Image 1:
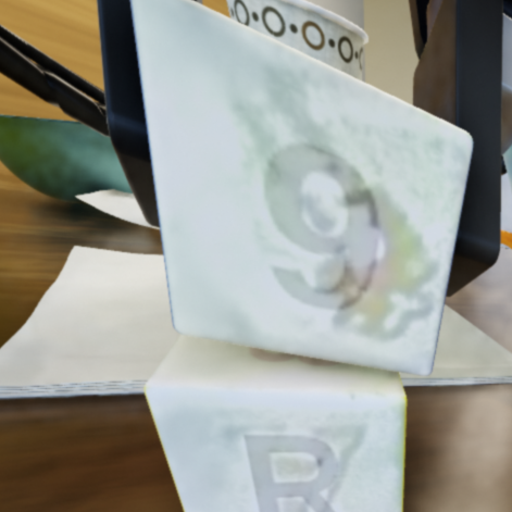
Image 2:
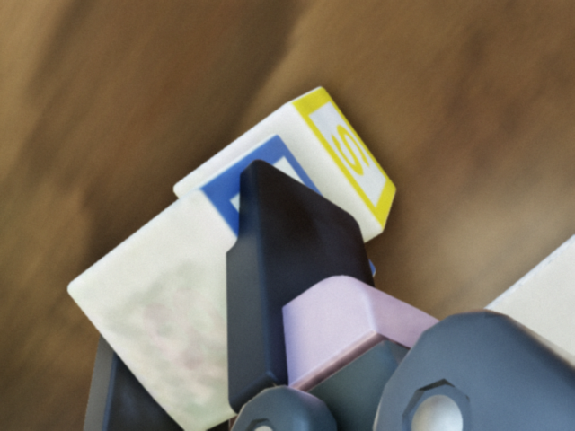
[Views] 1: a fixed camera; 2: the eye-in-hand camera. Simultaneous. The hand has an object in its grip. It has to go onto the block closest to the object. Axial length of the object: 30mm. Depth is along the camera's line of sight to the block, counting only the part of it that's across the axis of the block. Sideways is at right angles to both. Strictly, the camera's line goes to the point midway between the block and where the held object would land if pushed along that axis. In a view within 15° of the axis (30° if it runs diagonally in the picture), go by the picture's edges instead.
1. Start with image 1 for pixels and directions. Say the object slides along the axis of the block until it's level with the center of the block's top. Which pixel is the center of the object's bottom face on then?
(323, 343)
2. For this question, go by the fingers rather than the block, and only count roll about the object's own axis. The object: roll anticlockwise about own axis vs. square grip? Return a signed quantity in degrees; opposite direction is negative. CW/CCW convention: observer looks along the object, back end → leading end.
-7.6
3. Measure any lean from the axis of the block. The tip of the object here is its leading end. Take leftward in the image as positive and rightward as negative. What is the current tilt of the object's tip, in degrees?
7.3°
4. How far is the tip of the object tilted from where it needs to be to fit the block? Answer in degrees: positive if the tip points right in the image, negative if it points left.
-7.3°
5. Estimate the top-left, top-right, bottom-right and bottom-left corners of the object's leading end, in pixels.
(220, 277), (407, 321), (432, 380), (171, 336)
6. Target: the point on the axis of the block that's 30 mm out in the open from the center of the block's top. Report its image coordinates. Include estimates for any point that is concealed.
(256, 87)
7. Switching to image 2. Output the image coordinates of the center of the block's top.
(273, 209)
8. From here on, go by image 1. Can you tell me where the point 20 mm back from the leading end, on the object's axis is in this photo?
(328, 179)
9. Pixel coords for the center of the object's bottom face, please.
(321, 326)
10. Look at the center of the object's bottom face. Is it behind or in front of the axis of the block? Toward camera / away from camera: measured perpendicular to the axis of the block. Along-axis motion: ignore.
behind
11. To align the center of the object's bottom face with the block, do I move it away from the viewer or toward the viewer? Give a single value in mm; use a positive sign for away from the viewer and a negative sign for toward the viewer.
-3.6
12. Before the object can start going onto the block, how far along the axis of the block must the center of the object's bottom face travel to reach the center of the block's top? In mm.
2.6 mm
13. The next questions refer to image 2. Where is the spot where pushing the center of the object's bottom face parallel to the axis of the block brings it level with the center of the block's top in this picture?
(270, 237)
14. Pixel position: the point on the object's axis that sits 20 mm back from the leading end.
(221, 293)
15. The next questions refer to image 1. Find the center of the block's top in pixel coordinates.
(293, 349)
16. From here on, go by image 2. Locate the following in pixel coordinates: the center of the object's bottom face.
(266, 241)
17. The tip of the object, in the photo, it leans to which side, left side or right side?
right
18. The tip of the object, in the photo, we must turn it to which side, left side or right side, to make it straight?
left
